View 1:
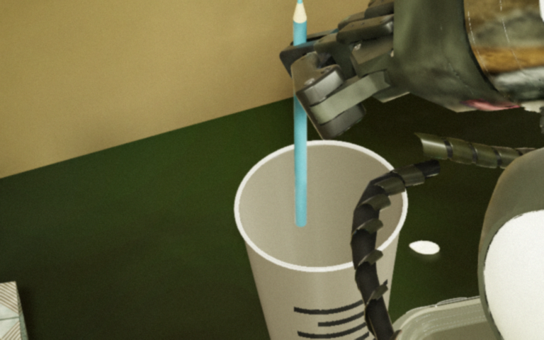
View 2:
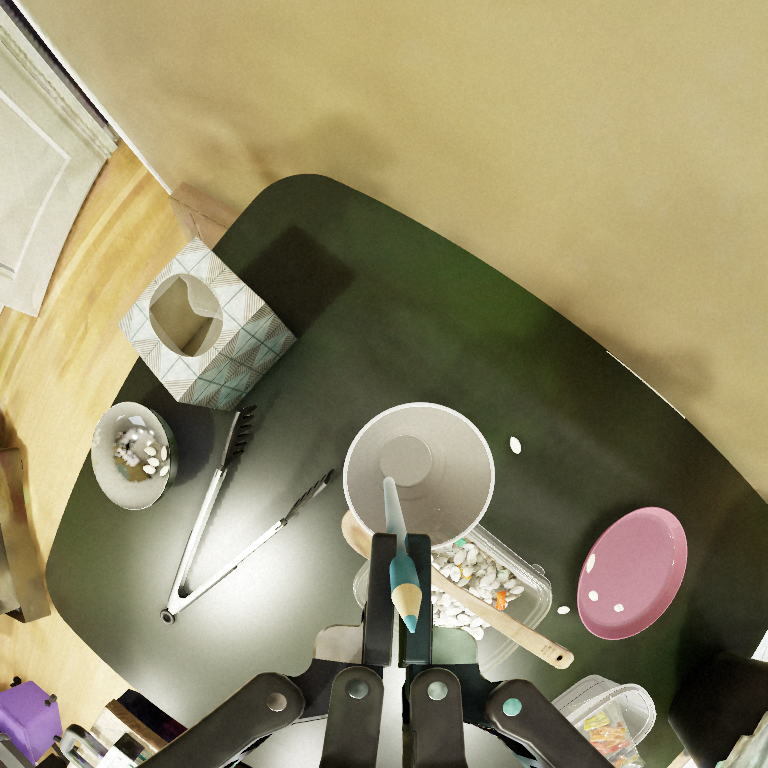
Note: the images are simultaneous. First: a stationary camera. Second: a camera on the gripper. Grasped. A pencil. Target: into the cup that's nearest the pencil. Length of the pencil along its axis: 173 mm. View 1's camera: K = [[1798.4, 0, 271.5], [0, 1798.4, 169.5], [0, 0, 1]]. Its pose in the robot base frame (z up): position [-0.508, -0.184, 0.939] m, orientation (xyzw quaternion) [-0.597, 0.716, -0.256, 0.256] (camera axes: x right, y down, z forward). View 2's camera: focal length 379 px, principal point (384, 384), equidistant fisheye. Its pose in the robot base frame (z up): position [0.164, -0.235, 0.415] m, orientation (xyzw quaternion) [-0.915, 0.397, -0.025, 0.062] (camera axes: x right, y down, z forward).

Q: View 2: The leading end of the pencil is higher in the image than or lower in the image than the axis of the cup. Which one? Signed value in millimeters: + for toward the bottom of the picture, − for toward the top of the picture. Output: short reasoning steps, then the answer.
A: Leading end at (388, 481), cup at (420, 478)
Gap along the axis ≈ 2.4 mm
Pushed straight in, it lands at (388, 481)
Its miss has a component of 2.2 px toward the bottom of the picture
Scale that way ≈ 1.55 px/mm
Offset = 2.2 / 1.55 = 1.4 mm
Answer: 1.4
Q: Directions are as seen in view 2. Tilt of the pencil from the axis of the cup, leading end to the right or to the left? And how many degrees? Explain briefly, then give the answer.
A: Leading end at (388, 481)
50 mm back along its center line: (391, 498)
If it were straight, that would be at (389, 494)
The difference has a component of 1.6 px to the right
At about 2.01 px/mm, that's 1.6 / 2.01 = 0.8 mm
Its tail end leans asin(0.8 / 50) = 1° that way, so its leading end points to the left
Answer: left, 1°
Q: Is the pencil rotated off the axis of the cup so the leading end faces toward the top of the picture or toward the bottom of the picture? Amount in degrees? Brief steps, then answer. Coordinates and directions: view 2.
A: Leading end at (388, 481)
50 mm back along its center line: (391, 498)
If it were straight, that would be at (389, 494)
The difference has a component of 4.3 px toward the bottom of the picture
At about 1.96 px/mm, that's 4.3 / 1.96 = 2.2 mm
Its tail end leans asin(2.2 / 50) = 3° that way, so its leading end points toward the top of the picture
Answer: up, 3°
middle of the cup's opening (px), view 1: (320, 202)
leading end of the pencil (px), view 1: (300, 223)
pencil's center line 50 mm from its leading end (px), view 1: (300, 163)
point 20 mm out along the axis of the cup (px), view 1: (319, 179)
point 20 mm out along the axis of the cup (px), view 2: (423, 482)
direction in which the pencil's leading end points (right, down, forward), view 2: [-0.01, 0.09, 1.00]
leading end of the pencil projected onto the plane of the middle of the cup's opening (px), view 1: (301, 226)
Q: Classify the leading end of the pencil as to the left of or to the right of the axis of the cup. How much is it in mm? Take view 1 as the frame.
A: left, 11.8 mm
